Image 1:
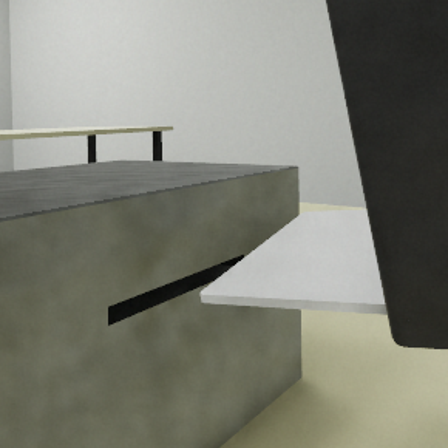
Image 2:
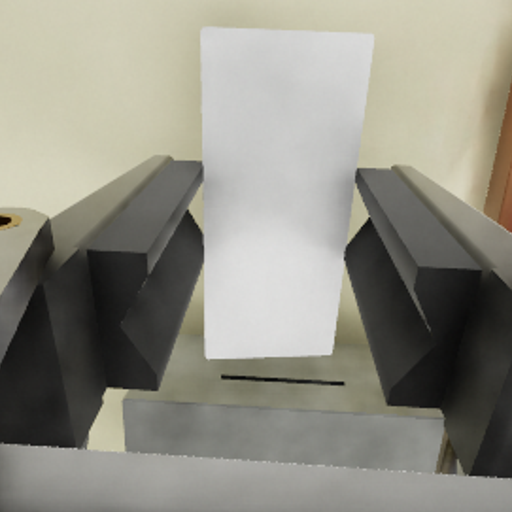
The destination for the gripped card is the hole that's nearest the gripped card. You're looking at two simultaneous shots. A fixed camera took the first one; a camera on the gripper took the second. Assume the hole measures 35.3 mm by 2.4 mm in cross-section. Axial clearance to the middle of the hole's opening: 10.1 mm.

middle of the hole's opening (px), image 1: (186, 284)
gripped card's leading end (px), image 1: (259, 250)
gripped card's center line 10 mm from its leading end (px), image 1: (324, 250)
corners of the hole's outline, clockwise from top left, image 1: (108, 306), (243, 254), (244, 268), (108, 325)
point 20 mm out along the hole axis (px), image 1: (312, 307)
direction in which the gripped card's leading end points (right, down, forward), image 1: [-0.79, 0.12, 0.60]
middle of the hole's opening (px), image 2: (282, 380)
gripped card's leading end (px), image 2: (269, 356)
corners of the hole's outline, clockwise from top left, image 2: (221, 374), (344, 381), (345, 386), (220, 378)
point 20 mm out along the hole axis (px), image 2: (286, 314)
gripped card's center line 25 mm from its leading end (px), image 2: (274, 268)
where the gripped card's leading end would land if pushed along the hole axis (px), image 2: (267, 389)
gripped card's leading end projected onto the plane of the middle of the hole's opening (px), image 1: (201, 242)

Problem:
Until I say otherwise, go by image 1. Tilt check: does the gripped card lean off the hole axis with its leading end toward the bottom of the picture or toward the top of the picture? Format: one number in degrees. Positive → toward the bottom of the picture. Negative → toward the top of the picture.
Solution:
6.2

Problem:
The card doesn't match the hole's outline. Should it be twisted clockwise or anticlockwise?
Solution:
clockwise

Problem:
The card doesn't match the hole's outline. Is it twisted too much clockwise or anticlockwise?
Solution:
anticlockwise

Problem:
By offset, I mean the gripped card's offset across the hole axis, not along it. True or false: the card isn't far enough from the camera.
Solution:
False

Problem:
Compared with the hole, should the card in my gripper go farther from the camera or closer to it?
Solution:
It should go closer to the camera.

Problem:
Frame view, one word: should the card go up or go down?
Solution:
down

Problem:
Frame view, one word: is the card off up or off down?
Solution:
up

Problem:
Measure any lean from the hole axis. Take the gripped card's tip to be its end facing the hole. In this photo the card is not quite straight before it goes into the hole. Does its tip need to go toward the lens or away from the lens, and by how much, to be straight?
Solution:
Toward the lens, 2.0°

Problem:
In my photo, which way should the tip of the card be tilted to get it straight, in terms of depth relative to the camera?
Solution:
Toward the camera

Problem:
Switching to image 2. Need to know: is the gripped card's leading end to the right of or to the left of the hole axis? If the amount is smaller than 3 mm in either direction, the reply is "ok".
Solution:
left

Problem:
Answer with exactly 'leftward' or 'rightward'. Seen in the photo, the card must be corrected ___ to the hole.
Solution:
rightward
